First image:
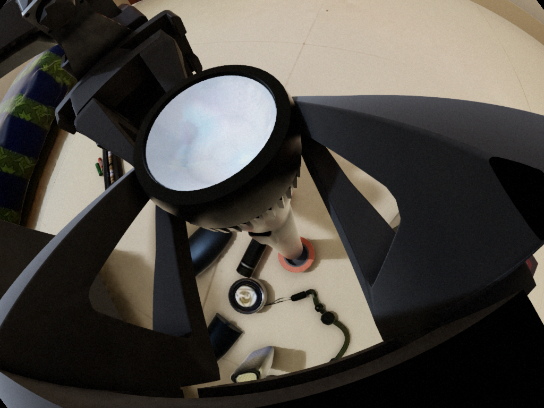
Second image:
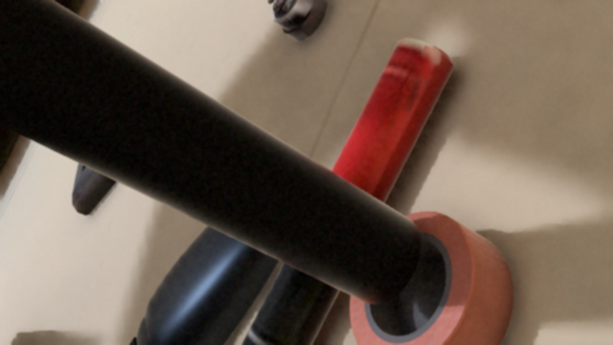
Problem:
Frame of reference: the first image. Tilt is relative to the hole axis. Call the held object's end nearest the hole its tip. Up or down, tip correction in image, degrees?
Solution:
Up 2°

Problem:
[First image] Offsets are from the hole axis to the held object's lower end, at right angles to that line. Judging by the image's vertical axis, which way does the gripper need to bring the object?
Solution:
Down

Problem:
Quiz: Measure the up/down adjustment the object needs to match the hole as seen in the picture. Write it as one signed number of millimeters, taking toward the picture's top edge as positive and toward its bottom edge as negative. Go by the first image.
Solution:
-6.9 mm

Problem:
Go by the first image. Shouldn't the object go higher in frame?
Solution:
No

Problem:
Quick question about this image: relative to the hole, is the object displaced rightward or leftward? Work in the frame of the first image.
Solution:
It's displaced leftward.

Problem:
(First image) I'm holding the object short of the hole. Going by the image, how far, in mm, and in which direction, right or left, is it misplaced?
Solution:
4.8 mm, left
